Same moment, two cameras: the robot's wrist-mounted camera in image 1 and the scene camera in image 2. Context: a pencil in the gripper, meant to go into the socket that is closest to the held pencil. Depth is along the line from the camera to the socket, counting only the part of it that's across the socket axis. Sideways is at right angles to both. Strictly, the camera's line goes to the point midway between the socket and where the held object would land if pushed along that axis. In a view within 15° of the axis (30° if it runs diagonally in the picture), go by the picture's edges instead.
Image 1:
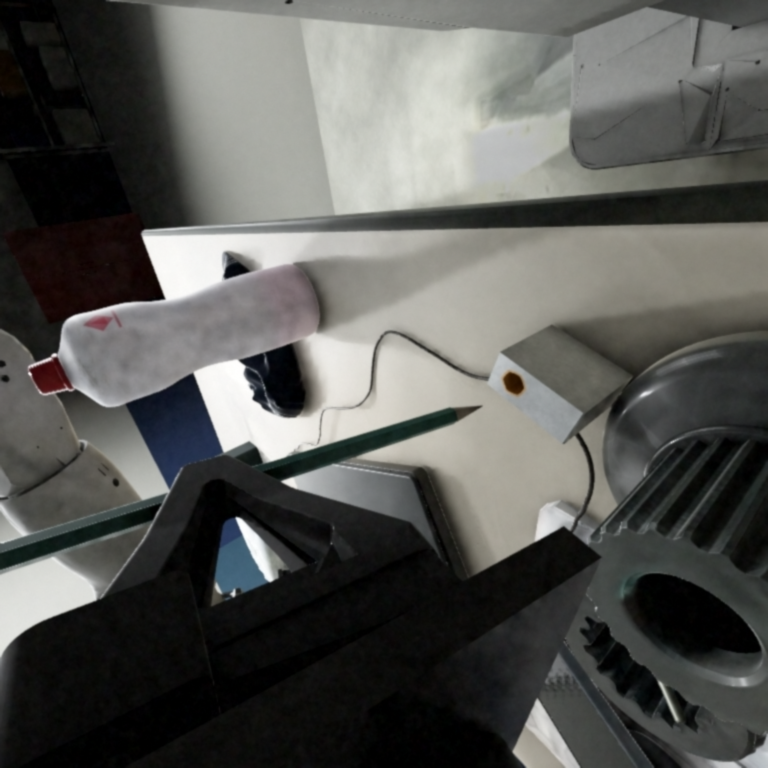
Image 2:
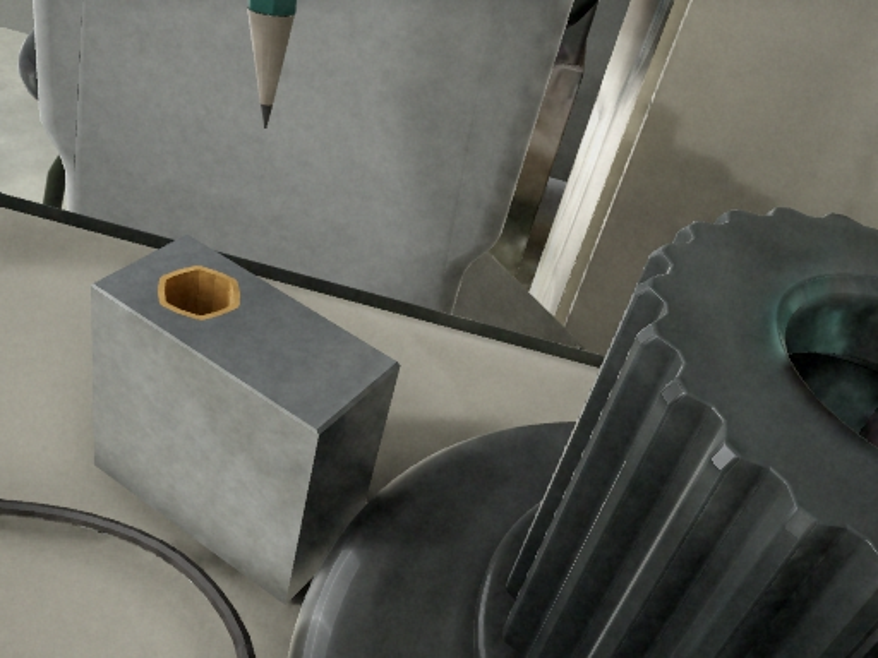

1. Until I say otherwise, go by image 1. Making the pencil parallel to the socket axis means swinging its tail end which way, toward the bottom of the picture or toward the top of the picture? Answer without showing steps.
down
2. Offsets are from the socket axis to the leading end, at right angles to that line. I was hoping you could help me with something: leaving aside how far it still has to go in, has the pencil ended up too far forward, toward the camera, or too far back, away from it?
forward
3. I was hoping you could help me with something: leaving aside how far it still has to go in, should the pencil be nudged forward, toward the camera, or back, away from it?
back
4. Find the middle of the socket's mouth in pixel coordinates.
[513, 383]
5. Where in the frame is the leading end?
[482, 405]
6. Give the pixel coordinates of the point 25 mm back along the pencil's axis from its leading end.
[439, 419]
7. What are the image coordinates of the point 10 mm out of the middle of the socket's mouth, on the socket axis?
[500, 390]
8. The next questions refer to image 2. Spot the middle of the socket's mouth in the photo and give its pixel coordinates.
[199, 291]
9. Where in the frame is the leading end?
[265, 128]
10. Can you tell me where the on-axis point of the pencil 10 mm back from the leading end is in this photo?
[268, 64]
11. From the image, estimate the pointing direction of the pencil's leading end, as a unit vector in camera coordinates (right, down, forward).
[-0.14, 0.86, 0.49]
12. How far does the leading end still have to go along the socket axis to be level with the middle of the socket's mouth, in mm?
32 mm
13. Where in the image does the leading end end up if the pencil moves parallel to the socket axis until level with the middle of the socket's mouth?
[247, 288]
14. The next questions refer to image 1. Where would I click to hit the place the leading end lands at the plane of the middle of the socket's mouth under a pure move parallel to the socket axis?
[525, 379]
